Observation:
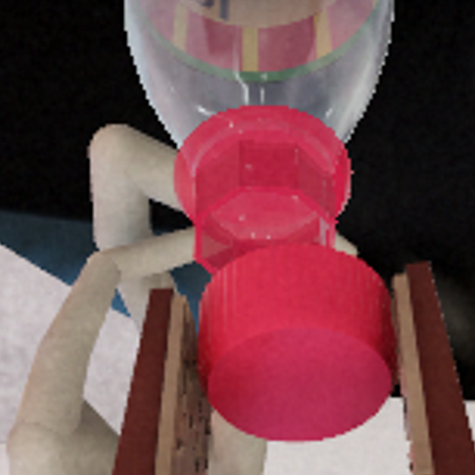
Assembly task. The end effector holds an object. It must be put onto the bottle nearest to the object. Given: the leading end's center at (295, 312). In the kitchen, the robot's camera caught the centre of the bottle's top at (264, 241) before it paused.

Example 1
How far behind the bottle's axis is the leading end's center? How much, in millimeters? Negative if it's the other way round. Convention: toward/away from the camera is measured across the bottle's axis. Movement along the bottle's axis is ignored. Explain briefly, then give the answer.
Leading end at (295, 312), bottle at (264, 241)
Gap along the axis ≈ 14.0 mm
Pushed straight on, it lands at (291, 254)
Its miss has a component of 14.3 px away from the viewer
Scale that way ≈ 4.42 px/mm
Offset = 14.3 / 4.42 = 3.2 mm
=> 3.2
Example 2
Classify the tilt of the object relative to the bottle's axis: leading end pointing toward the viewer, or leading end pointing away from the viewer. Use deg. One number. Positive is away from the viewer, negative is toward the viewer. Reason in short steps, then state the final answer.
If it were straight, the object would be seen about 45° from end-on
It's seen about 46° from end-on
Its rear end leans 46 - 45 = 1° away from the viewer, so its leading end points toward the viewer
=> -1
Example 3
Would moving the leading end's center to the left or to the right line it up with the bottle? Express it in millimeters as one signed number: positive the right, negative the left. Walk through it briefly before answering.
Leading end at (295, 312), bottle at (264, 241)
Gap along the axis ≈ 14.0 mm
Pushed straight on, it lands at (291, 254)
Its miss has a component of 26.7 px to the right
Scale that way ≈ 5.99 px/mm
Offset = 26.7 / 5.99 = 4.5 mm
=> -4.5
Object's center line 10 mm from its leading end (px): (298, 359)
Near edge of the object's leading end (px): (292, 243)
